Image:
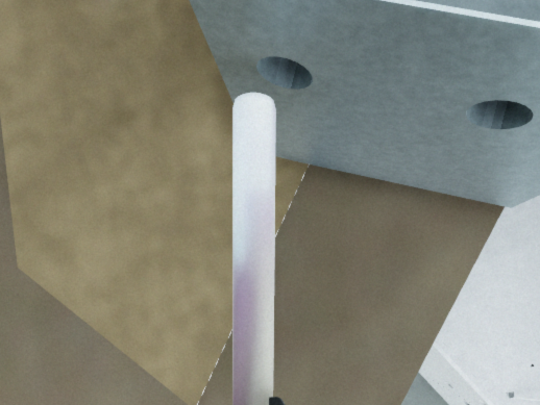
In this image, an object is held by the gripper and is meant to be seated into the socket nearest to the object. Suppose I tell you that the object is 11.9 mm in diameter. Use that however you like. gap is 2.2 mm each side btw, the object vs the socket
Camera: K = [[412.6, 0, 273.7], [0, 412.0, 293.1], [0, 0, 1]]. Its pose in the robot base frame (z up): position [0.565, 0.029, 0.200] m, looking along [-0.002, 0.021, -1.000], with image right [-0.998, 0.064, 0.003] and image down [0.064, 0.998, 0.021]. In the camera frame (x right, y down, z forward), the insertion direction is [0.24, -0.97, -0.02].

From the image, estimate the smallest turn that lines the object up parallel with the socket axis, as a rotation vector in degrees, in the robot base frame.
[-3, 1, -14]
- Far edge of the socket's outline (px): [280, 86]
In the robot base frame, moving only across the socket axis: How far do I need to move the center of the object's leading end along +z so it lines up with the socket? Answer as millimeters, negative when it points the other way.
-2.5
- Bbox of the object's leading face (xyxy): [233, 89, 274, 109]
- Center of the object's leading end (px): [254, 100]
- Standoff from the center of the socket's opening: 10.4 mm
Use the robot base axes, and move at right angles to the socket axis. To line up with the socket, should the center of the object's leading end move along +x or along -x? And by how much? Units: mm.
5.9 mm -x
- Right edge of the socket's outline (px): [312, 82]
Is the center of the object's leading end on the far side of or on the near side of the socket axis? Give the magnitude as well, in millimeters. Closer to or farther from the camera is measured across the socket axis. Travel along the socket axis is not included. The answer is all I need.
1.7 mm to the near side
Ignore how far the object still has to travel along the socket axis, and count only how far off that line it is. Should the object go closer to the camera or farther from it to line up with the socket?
Farther
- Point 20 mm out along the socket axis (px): [267, 142]
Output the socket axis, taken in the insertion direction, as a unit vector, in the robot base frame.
[-0.30, -0.95, 0.00]
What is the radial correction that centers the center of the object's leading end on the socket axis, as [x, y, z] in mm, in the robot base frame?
[-5.9, 1.9, -2.5]
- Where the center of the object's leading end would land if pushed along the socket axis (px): [263, 63]
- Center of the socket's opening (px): [284, 73]
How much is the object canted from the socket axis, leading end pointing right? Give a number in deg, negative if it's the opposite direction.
-13
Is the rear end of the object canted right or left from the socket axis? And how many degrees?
13° right
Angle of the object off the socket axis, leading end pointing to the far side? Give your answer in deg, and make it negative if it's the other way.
5
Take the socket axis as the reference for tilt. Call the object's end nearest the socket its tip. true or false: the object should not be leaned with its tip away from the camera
true
